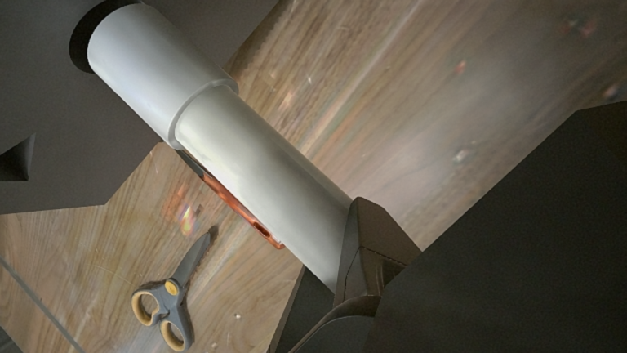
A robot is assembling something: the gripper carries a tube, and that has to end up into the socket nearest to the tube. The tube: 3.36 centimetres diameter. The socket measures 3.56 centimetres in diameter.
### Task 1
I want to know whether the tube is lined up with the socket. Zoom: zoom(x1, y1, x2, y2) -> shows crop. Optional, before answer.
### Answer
zoom(40, 0, 380, 340)
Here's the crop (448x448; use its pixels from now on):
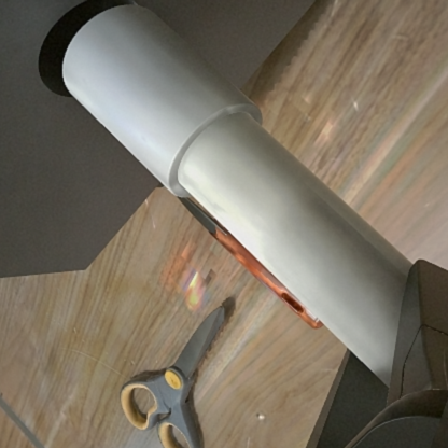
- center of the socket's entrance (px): (96, 48)
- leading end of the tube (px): (116, 56)
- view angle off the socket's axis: 53°
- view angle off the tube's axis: 51°
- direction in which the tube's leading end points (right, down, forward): [-0.72, -0.66, 0.18]
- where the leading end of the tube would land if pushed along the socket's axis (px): (102, 42)
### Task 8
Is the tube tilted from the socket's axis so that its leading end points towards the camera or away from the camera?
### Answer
away
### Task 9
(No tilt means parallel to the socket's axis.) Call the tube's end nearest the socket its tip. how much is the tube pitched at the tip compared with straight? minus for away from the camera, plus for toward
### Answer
-4°
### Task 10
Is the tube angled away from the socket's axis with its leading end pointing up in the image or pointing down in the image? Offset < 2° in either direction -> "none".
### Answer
none
